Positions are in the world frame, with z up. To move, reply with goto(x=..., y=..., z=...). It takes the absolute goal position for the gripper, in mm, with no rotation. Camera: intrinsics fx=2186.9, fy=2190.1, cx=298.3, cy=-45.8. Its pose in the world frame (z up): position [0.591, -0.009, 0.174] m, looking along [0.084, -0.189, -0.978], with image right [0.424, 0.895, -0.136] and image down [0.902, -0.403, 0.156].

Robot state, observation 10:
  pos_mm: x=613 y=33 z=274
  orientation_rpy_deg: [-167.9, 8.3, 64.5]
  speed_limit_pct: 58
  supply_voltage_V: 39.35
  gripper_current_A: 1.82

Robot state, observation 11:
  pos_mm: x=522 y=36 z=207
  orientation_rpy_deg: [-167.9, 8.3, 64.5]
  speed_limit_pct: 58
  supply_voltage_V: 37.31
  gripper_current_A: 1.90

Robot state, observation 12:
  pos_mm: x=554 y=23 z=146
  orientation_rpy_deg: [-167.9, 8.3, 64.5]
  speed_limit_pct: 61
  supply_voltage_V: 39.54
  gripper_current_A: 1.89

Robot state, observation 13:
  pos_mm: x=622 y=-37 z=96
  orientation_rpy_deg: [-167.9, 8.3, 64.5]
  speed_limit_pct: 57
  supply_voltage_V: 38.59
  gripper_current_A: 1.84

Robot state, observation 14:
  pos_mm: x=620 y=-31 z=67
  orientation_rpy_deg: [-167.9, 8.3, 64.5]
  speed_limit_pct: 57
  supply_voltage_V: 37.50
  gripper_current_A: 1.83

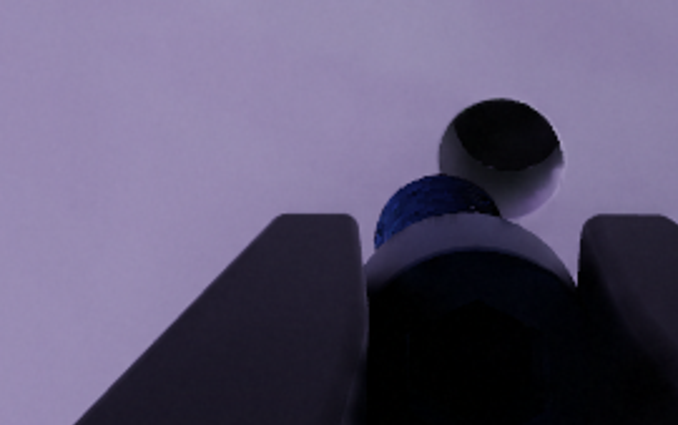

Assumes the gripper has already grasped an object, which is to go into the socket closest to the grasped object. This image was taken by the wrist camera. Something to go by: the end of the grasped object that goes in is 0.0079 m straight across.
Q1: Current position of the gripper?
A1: x=620 y=-31 z=67
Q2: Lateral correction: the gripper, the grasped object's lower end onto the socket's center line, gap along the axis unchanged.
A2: goto(x=623, y=-29, z=67)
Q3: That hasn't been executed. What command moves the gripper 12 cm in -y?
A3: goto(x=620, y=-151, z=67)
